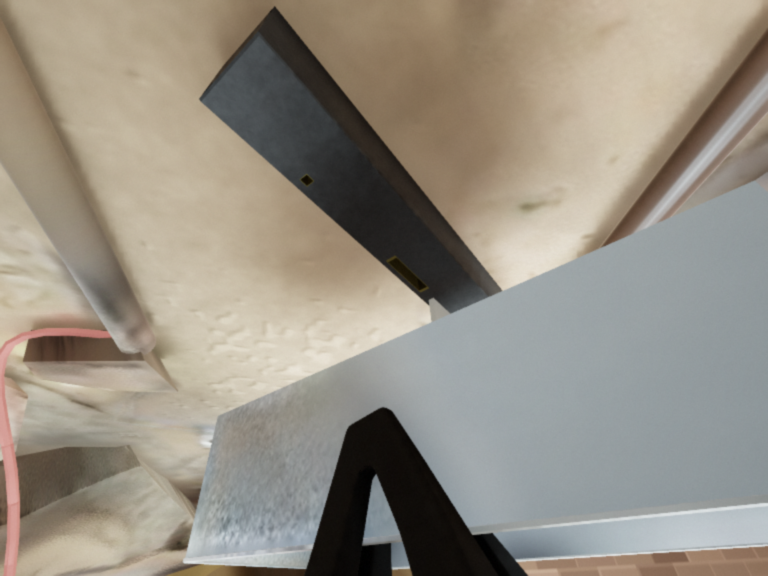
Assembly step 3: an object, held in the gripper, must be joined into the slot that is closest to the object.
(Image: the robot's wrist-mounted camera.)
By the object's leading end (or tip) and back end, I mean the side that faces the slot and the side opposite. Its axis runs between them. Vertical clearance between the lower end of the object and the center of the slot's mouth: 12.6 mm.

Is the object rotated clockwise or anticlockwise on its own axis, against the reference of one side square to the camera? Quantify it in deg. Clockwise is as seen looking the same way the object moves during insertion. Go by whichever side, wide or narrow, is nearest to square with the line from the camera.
25 degrees anticlockwise

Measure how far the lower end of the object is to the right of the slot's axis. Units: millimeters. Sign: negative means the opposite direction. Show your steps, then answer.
Leading end at (444, 310), slot at (408, 275)
Gap along the axis ≈ 12.6 mm
Pushed straight in, it lands at (440, 291)
Its miss has a component of 28.8 px to the right
Scale that way ≈ 2.05 px/mm
Offset = 28.8 / 2.05 = 14.0 mm
Final answer: +14.0

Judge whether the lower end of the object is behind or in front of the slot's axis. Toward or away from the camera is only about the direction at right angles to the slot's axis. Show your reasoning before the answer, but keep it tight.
Leading end at (444, 310), slot at (408, 275)
Gap along the axis ≈ 12.6 mm
Pushed straight in, it lands at (440, 291)
Its miss has a component of 20.8 px away from the viewer
Scale that way ≈ 1.34 px/mm
Offset = 20.8 / 1.34 = 15.5 mm
Final answer: behind

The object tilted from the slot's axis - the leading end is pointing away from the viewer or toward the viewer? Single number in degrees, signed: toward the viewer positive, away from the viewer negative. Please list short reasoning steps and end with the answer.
Leading end at (444, 310)
50 mm back along its center line: (462, 413)
If it were straight, that would be at (464, 413)
The difference has a component of 0.3 px away from the viewer
At about 0.96 px/mm, that's 0.3 / 0.96 = 0.3 mm
Its back end leans asin(0.3 / 50) = 0° that way
Final answer: 0

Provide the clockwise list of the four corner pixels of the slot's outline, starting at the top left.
(388, 262), (396, 257), (427, 286), (419, 290)

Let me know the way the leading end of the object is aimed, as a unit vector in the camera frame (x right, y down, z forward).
[-0.03, -0.76, 0.65]

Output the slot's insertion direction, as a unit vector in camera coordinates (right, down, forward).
[-0.05, -0.75, 0.65]

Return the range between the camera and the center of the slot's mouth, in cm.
17.0 cm

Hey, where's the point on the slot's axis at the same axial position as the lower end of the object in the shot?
(410, 295)
